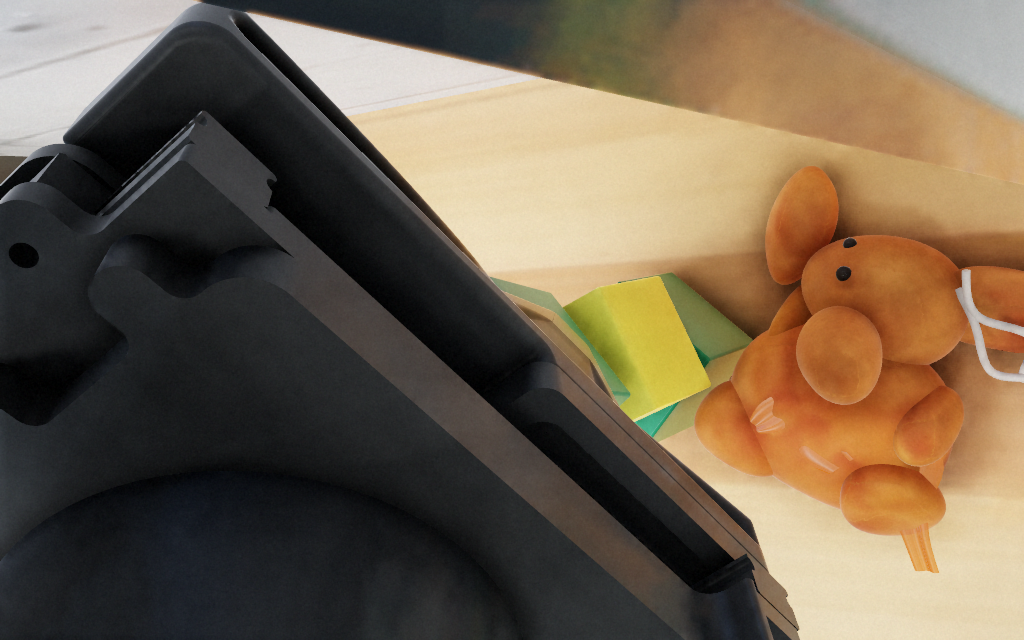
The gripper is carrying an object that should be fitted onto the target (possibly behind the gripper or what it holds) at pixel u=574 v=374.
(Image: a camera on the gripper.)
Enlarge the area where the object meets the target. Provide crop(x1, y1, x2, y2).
crop(380, 250, 720, 590)
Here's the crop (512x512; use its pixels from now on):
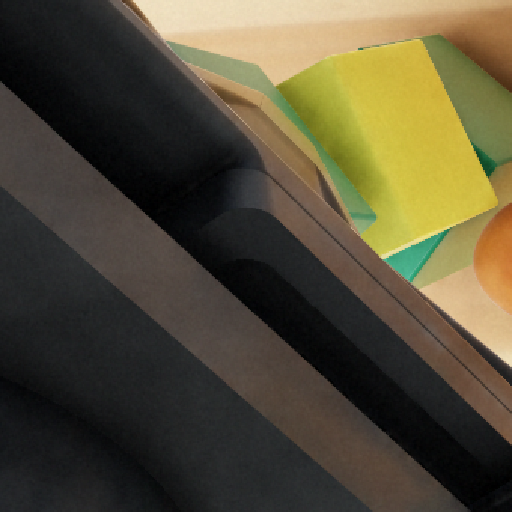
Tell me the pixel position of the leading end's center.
[247, 205]
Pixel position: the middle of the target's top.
[292, 187]
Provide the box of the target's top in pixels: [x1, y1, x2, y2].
[177, 53, 417, 314]
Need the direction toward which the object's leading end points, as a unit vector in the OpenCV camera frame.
[0.48, 0.10, 0.87]
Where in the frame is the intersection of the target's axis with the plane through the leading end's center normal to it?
[274, 192]
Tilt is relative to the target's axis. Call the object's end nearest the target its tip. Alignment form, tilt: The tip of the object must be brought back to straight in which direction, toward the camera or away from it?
The tip must be brought back 9° toward the camera.
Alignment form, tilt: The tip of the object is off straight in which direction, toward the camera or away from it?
The tip is off straight by 9° away from the camera.
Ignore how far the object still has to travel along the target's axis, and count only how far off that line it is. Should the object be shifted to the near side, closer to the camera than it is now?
Yes
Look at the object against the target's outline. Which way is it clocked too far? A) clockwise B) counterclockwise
B
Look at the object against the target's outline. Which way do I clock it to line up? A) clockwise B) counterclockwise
A
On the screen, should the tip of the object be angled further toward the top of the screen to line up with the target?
Yes
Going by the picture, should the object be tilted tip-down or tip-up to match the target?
tip-up
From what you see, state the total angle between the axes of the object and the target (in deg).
13°
